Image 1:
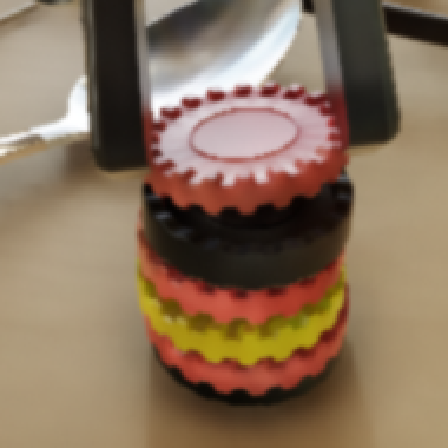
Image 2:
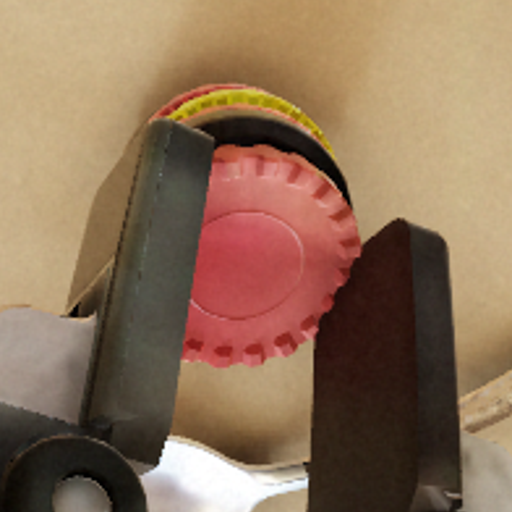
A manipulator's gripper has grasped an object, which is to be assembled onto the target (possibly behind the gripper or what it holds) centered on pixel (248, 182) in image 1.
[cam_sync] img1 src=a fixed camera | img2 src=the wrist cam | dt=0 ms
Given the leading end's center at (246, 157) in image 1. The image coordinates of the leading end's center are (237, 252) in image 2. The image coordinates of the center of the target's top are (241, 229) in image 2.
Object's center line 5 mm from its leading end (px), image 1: (243, 126)
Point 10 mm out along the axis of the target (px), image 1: (251, 124)
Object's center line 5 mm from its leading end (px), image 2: (244, 271)
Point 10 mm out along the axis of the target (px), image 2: (251, 254)
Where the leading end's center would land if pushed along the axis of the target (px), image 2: (235, 246)
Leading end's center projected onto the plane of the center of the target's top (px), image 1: (245, 171)
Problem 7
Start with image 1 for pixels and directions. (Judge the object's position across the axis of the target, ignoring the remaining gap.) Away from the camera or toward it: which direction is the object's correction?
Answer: Toward the camera.
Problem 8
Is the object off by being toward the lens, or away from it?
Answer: Away from the lens, 2.5 mm.
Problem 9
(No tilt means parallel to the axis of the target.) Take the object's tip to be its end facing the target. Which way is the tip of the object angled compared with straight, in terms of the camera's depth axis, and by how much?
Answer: Toward the camera, 6°
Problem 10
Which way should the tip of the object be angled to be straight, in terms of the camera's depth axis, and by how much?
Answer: Away from the camera, 6°
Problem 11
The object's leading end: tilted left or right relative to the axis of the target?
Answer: Right
